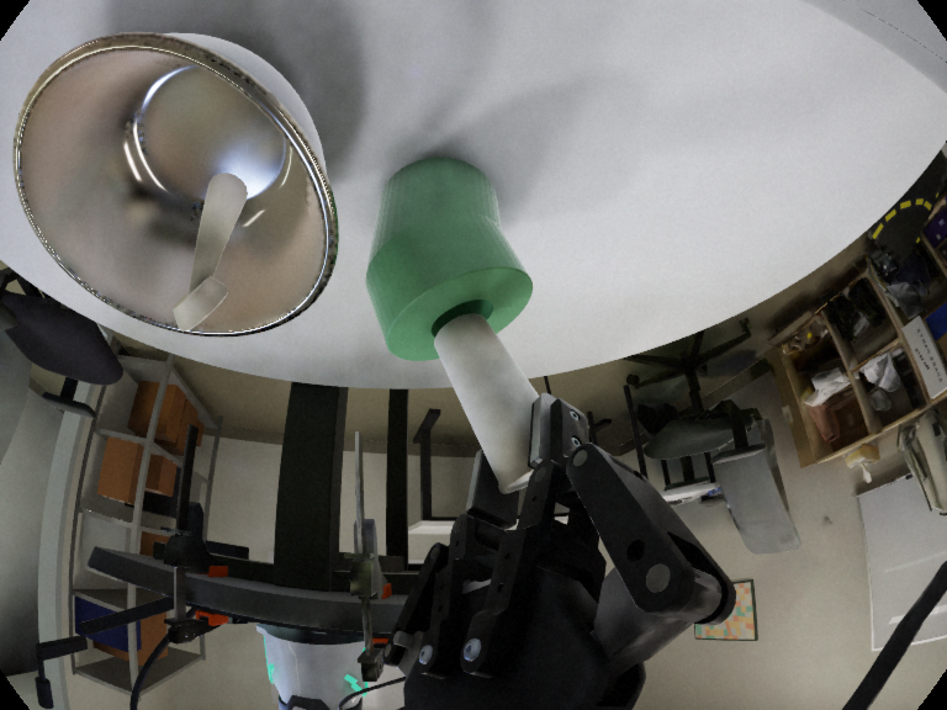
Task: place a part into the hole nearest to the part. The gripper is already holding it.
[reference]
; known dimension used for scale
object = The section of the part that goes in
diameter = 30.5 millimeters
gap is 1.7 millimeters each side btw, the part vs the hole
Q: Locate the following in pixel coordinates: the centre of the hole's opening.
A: (462, 320)
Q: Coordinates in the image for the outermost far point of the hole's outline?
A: (468, 332)
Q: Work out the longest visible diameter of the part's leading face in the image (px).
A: 58 px
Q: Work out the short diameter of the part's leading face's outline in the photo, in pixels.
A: 30 px
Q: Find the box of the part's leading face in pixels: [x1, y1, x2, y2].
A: [433, 312, 486, 352]
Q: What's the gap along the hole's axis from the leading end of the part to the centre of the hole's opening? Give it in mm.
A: 6.2 mm
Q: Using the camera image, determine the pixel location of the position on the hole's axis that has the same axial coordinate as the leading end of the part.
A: (467, 330)
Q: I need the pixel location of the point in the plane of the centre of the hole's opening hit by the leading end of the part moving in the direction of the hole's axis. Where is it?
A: (455, 323)
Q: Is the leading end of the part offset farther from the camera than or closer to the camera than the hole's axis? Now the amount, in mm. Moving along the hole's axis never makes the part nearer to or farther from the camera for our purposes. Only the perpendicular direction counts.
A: closer, 0.7 mm
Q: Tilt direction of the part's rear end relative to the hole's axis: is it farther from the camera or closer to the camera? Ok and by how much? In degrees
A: closer, 8°
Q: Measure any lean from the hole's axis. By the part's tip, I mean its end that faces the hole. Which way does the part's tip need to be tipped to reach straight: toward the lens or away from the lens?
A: Toward the lens, by 8°.
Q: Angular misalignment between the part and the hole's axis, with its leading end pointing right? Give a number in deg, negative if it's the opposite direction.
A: -4
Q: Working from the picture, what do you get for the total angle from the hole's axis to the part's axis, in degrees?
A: 9°
